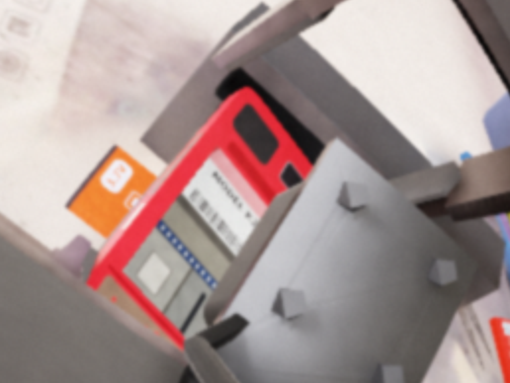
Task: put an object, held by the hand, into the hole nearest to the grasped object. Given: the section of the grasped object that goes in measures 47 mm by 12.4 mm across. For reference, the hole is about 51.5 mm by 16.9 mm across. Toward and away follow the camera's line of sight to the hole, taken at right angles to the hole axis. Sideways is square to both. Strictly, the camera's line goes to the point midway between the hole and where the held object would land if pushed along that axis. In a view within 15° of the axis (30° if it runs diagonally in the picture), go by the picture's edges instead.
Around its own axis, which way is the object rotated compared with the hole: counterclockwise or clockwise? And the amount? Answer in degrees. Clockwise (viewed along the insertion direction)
clockwise, 12 deg

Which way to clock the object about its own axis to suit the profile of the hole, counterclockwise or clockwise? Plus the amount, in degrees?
counterclockwise, 12 deg

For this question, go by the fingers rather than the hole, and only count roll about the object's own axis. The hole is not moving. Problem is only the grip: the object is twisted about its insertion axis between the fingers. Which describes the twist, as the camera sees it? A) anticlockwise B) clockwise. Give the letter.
B

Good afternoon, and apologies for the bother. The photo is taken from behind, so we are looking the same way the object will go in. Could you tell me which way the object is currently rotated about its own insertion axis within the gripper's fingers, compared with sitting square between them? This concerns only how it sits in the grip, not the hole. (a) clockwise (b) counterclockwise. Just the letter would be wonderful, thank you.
a

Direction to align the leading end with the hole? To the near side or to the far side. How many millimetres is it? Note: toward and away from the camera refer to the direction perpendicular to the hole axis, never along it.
near side, 4.2 mm

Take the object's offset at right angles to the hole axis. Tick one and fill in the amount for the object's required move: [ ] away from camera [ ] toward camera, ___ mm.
Toward camera, 4.2 mm
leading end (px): (274,139)
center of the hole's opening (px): (276,125)
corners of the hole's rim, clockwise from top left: (237,63), (341,160), (312,183), (212,92)
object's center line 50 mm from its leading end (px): (220,220)
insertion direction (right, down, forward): [0.37, -0.64, 0.67]
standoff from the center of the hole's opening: 2.0 mm
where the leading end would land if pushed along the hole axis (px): (276,136)
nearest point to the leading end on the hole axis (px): (274,128)
